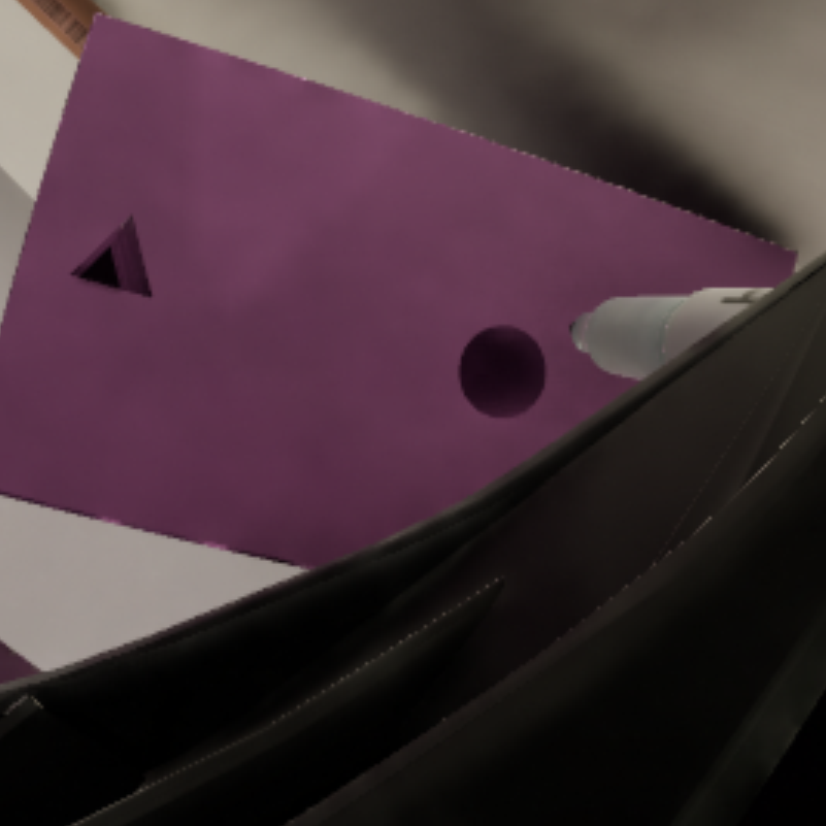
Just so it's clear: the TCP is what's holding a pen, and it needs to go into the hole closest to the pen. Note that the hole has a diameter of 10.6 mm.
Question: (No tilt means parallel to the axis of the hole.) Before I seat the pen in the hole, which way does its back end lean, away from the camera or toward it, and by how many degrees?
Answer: Toward the camera, by 4 degrees.

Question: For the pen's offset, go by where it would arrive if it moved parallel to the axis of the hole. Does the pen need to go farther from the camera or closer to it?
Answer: Closer to the camera, by 6.1 mm.

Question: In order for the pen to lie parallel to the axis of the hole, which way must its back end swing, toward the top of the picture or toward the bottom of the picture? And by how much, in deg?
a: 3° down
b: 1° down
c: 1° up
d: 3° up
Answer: d

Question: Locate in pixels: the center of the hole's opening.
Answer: [503, 371]

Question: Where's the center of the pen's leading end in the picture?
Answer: [577, 331]

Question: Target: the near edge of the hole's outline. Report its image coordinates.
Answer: [458, 373]

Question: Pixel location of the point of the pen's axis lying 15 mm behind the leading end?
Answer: [631, 336]

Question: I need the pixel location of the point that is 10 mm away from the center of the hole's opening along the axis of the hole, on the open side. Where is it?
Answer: [536, 372]

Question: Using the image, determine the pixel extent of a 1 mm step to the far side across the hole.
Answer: 8.2

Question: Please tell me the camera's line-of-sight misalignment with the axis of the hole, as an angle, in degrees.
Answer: 21

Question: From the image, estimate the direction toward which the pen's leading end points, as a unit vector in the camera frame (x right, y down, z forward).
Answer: [-0.33, -0.08, 0.94]

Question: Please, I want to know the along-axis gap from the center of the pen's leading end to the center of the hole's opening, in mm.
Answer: 7.2

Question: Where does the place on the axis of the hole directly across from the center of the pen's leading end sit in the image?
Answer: [526, 372]

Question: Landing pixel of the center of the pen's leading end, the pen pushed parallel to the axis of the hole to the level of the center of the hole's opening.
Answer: [552, 332]

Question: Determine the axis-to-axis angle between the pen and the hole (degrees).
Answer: 5
